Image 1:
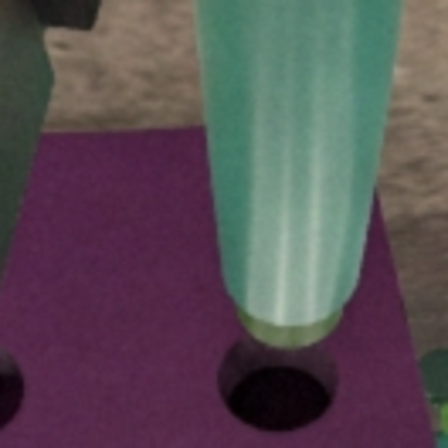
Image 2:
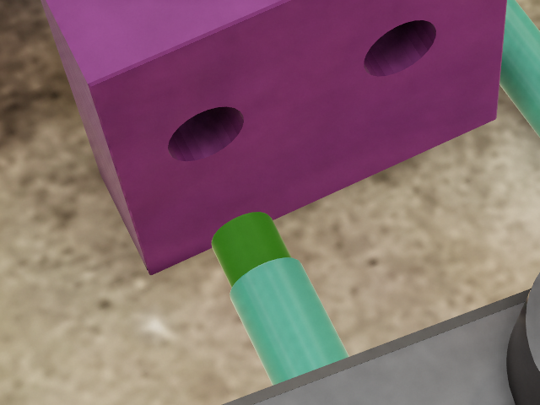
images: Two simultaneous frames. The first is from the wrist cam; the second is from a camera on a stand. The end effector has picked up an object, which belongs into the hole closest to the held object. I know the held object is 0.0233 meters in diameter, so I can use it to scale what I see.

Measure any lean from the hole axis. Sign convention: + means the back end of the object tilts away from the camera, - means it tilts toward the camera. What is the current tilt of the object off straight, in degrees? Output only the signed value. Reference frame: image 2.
+2
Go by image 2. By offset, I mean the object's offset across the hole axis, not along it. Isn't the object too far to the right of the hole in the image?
No
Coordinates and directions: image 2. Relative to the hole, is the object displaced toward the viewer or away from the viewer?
Away from the viewer
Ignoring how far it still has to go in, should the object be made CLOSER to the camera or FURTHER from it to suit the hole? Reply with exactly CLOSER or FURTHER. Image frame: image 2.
CLOSER
